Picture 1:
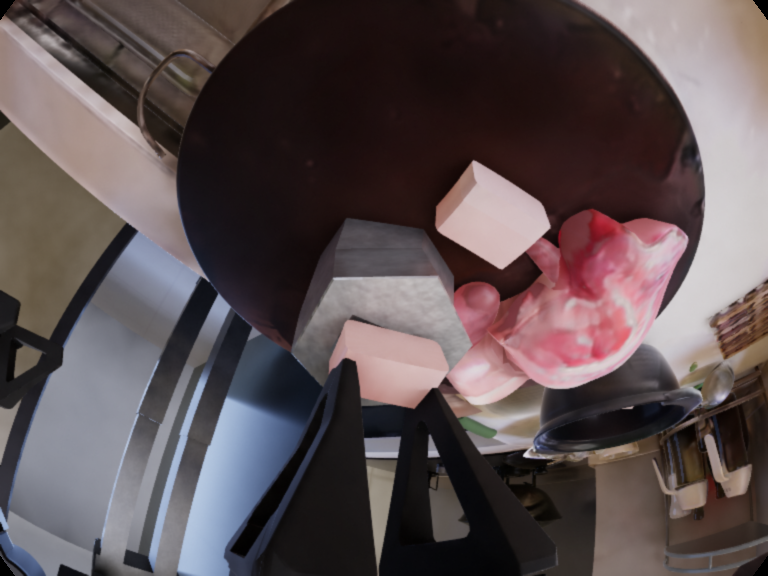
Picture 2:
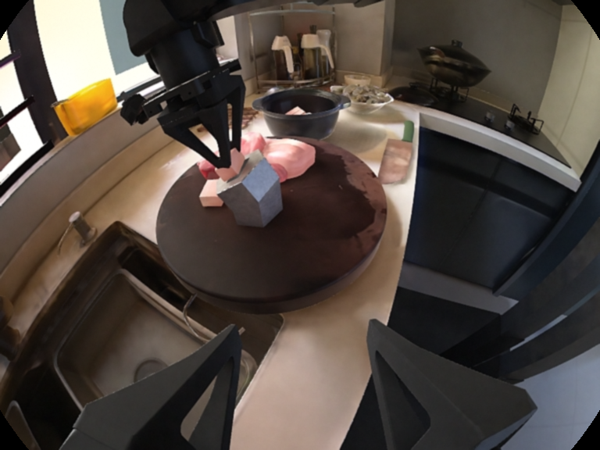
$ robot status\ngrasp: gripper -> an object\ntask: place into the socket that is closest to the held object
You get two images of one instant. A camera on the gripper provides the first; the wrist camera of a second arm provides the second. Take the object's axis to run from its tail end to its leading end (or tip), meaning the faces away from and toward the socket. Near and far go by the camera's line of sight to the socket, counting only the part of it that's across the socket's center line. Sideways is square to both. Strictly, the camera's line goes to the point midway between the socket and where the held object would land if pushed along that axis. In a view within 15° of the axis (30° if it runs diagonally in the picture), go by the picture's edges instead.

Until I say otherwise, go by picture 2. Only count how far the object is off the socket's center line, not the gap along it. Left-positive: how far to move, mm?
-3 mm
